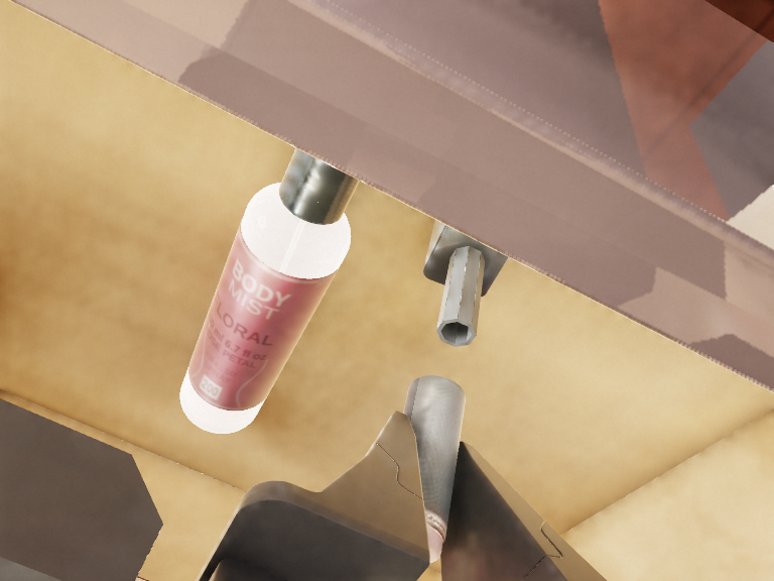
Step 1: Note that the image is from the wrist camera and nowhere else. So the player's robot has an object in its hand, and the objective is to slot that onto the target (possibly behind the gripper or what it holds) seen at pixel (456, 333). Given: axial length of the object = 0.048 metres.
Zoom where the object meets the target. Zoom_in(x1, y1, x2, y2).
zoom_in(310, 301, 590, 581)
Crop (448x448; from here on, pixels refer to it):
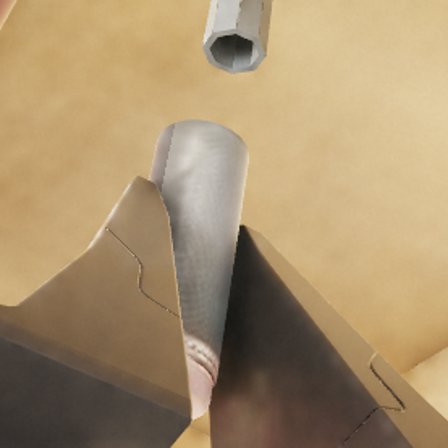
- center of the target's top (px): (234, 51)
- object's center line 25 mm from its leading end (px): (181, 268)
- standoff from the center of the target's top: 25.4 mm
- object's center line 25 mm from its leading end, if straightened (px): (182, 267)
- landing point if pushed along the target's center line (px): (219, 55)

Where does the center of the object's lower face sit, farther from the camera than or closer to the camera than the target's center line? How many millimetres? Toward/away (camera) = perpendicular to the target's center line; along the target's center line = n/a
farther, 1.6 mm

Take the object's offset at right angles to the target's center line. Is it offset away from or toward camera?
Away

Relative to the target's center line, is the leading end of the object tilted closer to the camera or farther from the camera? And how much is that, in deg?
closer, 0.9°

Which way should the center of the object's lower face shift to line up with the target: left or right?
right
